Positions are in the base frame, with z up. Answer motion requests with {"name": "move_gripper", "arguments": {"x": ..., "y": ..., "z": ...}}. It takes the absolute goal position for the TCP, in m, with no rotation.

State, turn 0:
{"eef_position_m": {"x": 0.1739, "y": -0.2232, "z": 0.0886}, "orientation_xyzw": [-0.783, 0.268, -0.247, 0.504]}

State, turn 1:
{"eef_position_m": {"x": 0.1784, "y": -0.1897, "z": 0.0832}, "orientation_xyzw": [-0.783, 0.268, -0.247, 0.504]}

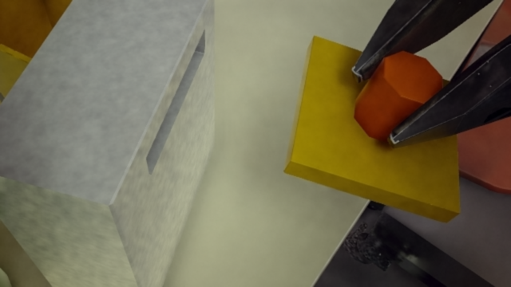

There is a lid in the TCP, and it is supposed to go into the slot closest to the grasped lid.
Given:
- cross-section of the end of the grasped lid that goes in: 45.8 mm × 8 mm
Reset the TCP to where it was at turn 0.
{"name": "move_gripper", "arguments": {"x": 0.1739, "y": -0.2232, "z": 0.0886}}
